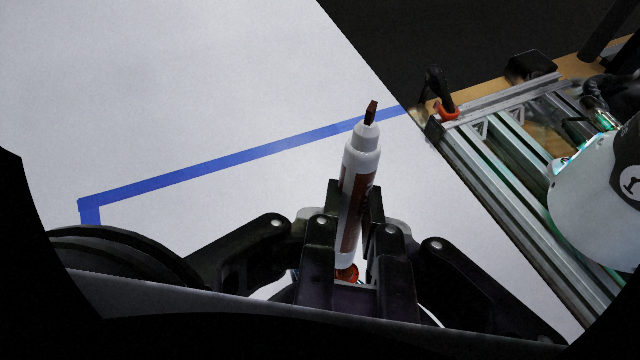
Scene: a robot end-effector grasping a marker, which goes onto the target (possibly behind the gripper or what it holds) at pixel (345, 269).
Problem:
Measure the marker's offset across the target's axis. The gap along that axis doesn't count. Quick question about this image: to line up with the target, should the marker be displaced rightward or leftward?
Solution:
It should be displaced rightward.

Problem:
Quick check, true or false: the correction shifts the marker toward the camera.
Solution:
True

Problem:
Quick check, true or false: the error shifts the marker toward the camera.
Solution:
False

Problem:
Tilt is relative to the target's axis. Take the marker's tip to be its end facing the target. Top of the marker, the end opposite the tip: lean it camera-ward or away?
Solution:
Camera-ward

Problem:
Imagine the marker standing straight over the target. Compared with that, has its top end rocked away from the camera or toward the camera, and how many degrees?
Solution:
Away from the camera, 11 degrees.

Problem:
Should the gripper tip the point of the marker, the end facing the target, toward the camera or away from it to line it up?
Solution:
Away from it
